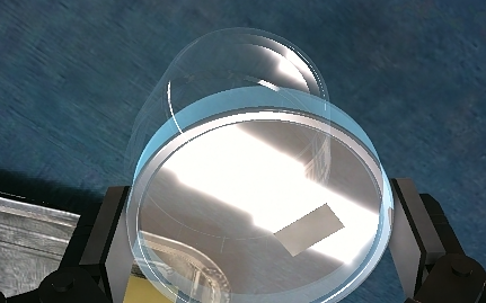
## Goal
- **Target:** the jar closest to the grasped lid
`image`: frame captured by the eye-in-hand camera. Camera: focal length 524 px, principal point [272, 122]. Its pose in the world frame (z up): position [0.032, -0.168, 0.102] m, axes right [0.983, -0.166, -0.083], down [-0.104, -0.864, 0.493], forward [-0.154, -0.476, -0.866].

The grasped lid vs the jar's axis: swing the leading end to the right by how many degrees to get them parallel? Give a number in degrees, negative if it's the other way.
8

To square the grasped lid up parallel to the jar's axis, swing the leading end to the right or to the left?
right

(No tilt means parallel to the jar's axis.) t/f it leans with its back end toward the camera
true

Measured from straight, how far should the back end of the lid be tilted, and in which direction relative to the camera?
5°, away from the camera

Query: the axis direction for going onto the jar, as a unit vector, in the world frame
[0.00, 0.00, -1.00]

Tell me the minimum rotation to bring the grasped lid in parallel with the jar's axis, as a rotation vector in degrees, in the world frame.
[1, -9, 0]

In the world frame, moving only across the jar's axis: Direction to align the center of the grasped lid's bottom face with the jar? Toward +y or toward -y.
-y

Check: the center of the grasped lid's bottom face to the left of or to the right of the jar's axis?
right

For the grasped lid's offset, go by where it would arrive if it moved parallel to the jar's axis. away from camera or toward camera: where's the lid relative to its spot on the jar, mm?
toward camera, 14.9 mm

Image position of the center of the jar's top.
[224, 182]

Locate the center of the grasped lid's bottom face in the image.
[259, 201]

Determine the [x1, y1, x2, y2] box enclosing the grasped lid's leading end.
[132, 86, 383, 293]

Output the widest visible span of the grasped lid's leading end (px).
251 px

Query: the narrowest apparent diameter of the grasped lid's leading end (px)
207 px

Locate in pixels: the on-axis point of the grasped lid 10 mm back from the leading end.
[261, 219]

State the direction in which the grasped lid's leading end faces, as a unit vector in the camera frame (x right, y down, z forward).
[-0.07, -0.45, 0.89]

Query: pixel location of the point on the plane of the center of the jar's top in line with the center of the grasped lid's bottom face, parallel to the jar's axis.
[267, 158]
